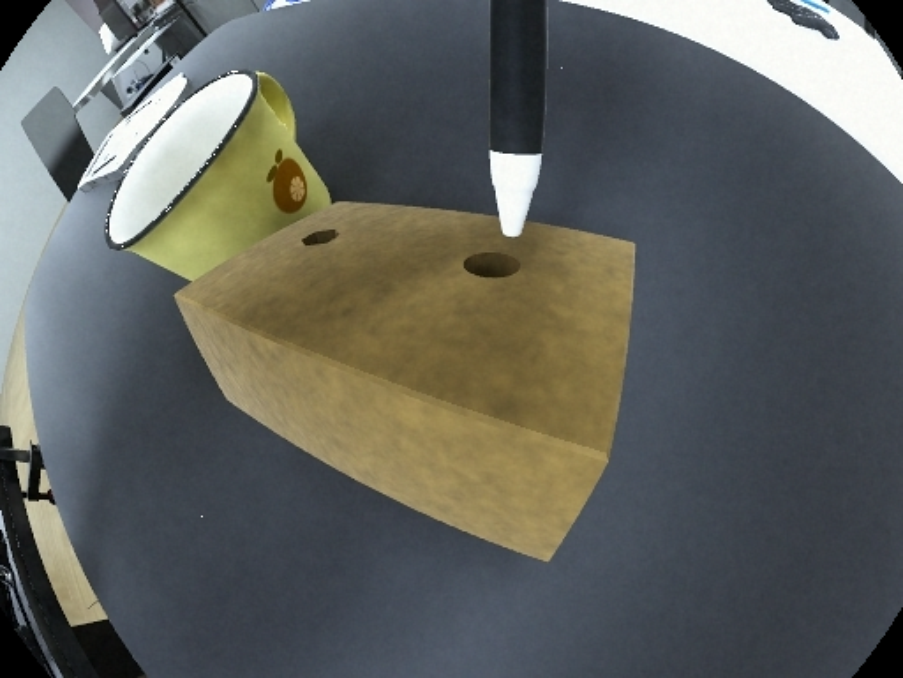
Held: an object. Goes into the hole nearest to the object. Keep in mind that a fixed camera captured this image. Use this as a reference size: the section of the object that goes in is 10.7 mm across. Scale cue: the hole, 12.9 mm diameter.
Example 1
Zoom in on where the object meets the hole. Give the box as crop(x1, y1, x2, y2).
crop(380, 30, 640, 290)
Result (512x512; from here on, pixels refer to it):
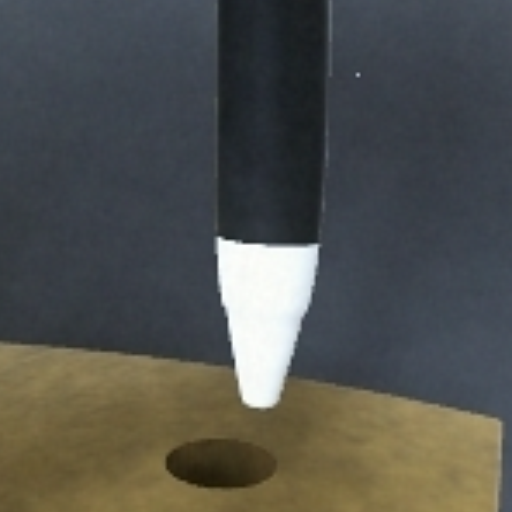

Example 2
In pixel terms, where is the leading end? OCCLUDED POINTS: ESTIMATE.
(259, 402)

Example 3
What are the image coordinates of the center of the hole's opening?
(221, 462)

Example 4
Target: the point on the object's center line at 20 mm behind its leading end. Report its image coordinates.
(268, 221)

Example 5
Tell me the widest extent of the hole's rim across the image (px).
112

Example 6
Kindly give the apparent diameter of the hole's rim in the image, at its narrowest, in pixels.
50

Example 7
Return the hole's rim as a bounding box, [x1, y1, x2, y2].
[165, 438, 277, 488]

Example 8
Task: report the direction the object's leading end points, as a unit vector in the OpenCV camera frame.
[0.02, 0.78, 0.63]

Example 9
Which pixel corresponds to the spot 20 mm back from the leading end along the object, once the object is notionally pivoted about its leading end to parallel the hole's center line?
(265, 220)

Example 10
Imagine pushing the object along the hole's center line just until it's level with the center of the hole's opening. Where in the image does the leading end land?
(256, 462)

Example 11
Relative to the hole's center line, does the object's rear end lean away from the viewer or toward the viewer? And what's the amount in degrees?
0.8° toward

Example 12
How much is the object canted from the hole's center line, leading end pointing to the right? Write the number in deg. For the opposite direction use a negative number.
-1.1
